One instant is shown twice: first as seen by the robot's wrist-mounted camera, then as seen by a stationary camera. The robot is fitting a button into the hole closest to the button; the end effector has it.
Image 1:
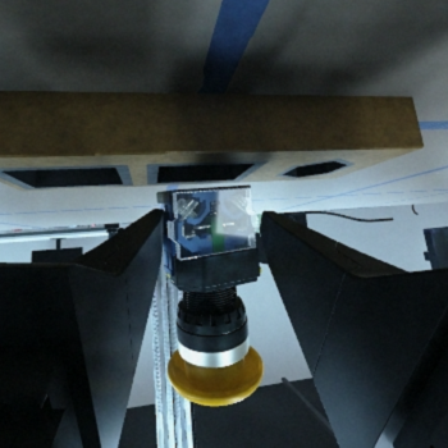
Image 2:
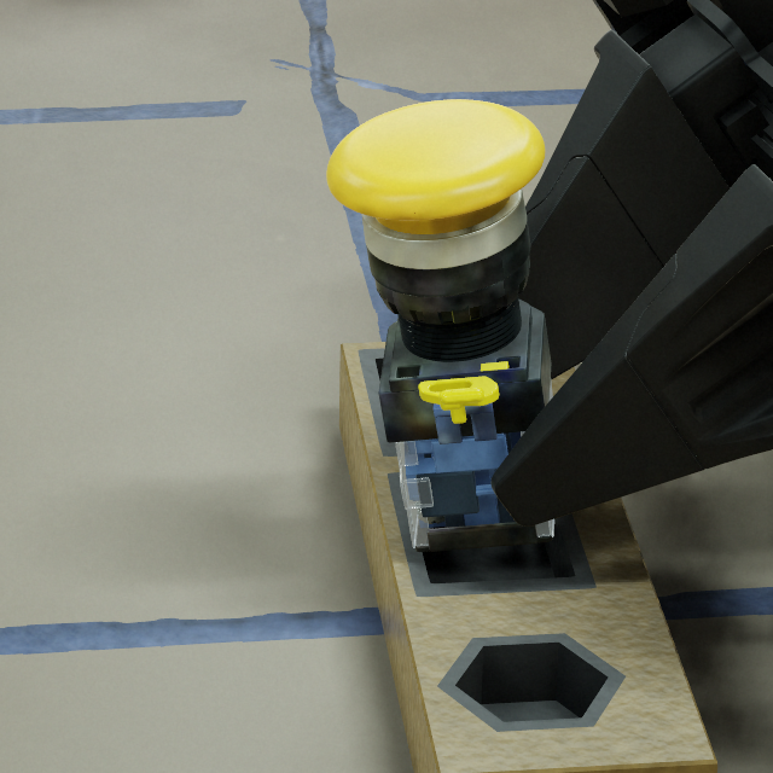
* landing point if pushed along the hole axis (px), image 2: [486, 527]
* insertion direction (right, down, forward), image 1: [-0.07, -0.98, 0.18]
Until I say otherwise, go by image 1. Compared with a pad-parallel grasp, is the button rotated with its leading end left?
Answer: yes
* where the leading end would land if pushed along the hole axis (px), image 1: [200, 174]
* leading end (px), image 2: [487, 499]
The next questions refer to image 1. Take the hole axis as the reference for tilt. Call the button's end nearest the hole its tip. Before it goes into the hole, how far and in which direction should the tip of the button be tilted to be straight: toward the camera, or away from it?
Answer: 10° away from the camera
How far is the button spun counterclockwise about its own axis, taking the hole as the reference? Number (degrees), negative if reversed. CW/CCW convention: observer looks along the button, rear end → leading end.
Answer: -11
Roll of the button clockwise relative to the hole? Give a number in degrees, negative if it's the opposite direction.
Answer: 11
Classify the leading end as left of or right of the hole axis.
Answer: left
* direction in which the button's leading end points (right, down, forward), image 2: [0.15, 0.84, 0.51]
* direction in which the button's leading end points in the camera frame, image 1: [-0.07, -1.00, 0.01]
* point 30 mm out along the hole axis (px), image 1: [207, 247]
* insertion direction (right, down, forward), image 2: [-0.02, 0.88, 0.48]
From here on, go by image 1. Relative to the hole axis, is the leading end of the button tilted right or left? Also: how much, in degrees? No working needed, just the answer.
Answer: right, 1°
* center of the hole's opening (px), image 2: [488, 528]
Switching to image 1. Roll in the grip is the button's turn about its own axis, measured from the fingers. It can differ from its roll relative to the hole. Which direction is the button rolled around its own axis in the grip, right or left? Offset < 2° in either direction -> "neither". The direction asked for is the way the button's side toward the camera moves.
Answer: right
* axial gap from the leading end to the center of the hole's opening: 6.1 mm
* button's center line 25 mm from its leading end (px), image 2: [470, 387]
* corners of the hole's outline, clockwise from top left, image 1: [158, 166], [255, 163], [233, 180], [156, 183]
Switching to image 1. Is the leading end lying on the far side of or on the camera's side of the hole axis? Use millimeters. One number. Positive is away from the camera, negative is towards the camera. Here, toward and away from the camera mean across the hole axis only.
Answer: 0.1
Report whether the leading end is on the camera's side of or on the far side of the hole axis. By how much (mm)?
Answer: far side, 0.1 mm
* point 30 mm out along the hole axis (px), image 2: [494, 389]
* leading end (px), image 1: [201, 188]
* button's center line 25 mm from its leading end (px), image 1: [205, 249]
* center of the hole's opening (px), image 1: [201, 174]
